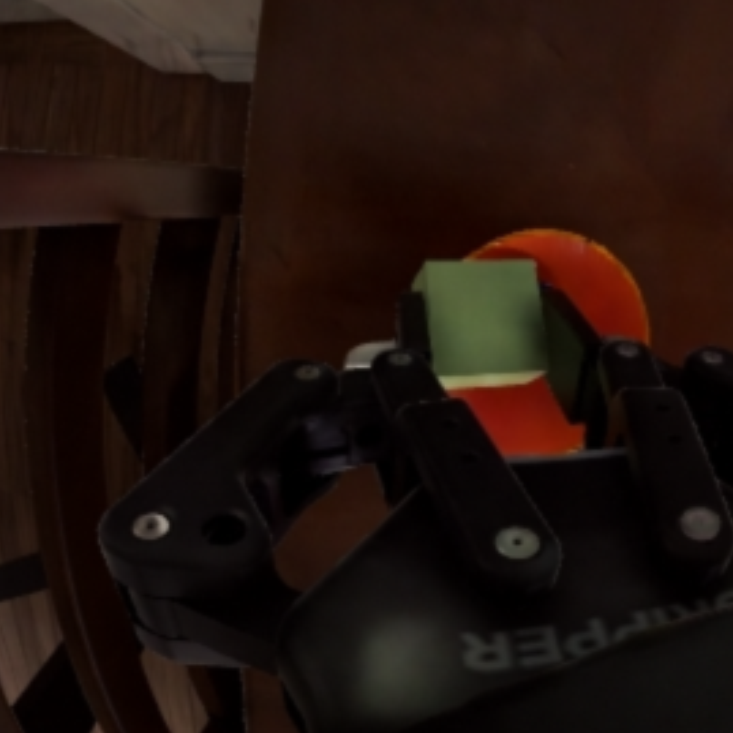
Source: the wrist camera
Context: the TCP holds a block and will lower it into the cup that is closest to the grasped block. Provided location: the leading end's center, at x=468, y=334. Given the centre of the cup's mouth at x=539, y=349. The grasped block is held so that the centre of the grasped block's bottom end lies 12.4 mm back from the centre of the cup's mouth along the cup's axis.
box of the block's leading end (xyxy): [411, 282, 525, 390]
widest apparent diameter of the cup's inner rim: 230 px
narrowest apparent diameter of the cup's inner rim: 212 px
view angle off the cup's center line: 18.6 deg
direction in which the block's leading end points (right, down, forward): [-0.16, 0.43, 0.89]
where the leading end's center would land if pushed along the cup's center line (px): x=464, y=326
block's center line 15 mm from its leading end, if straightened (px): x=475, y=345
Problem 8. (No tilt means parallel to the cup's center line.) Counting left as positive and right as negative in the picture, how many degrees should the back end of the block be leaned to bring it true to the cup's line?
9.5°
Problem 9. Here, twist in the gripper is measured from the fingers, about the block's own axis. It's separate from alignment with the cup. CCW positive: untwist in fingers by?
-3.6°
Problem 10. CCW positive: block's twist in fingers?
+3.6°
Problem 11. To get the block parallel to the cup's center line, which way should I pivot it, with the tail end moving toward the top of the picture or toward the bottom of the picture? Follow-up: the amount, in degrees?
down, 26.5 deg
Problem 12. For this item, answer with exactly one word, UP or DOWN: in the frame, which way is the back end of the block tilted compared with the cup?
UP
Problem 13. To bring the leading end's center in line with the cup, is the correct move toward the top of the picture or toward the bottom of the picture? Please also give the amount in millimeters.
down, 8 mm
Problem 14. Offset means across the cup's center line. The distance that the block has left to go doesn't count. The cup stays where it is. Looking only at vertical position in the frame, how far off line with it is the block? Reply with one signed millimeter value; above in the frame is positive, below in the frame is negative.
+8 mm
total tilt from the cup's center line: 28.4 deg
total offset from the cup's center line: 26 mm
